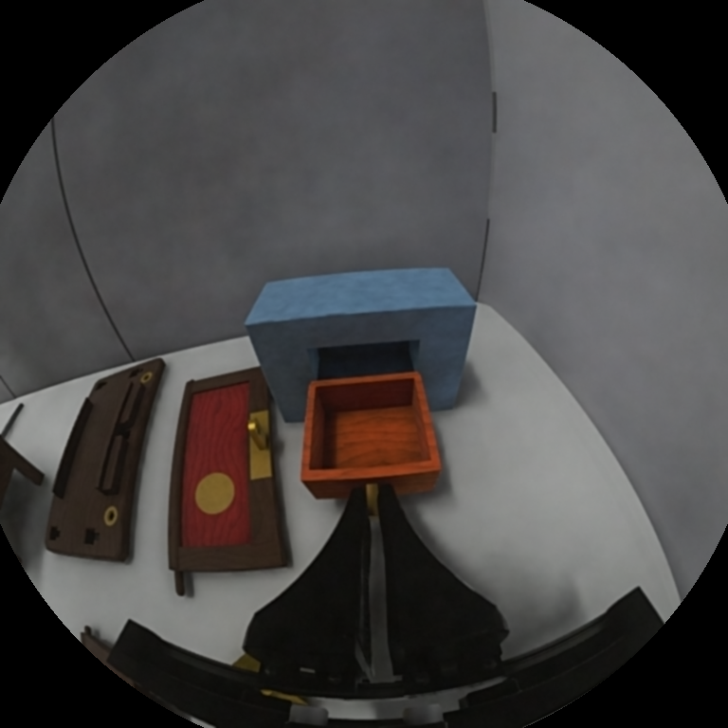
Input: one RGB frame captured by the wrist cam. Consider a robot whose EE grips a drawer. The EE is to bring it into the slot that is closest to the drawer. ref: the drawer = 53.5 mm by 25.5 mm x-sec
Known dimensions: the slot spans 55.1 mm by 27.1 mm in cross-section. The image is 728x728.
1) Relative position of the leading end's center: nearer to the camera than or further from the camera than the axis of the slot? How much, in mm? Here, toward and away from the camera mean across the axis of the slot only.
10.9 mm further

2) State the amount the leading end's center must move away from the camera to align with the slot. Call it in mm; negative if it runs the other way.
-10.9

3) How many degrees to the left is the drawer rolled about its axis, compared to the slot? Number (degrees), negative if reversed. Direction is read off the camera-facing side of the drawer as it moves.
1

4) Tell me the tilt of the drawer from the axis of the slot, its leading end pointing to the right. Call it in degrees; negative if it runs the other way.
1

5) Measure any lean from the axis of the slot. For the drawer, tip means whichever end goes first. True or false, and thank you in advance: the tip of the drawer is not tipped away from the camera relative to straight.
True

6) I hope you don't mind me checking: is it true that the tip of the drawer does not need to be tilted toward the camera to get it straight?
Yes
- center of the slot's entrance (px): x=364, y=364
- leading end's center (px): x=366, y=391
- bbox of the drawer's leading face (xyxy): [310, 370, 418, 409]
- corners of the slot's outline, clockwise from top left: x=306, y=348, x=420, y=339, x=416, y=379, x=316, y=387
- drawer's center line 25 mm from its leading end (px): x=369, y=434
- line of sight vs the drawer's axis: 51°
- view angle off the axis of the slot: 42°
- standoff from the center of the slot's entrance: 8.6 mm
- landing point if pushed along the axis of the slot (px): x=365, y=380
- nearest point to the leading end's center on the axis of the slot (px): x=365, y=376
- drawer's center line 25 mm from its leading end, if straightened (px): x=369, y=432
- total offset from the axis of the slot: 10.9 mm
